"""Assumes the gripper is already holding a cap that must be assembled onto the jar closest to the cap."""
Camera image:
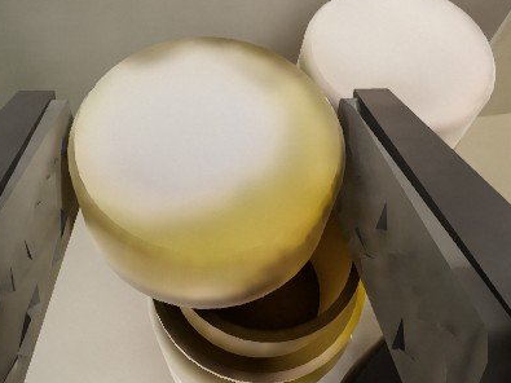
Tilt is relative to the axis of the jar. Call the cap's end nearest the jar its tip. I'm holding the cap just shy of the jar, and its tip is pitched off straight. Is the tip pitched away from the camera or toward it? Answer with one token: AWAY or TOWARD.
TOWARD
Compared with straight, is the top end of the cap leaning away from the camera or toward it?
Away
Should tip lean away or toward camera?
away
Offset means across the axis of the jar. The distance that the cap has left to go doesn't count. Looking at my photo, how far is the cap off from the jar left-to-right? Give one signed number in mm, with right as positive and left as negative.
-8 mm
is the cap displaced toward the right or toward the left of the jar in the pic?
toward the left
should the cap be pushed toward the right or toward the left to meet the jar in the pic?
toward the right
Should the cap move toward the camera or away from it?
toward
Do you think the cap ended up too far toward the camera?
No
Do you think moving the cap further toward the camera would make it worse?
No
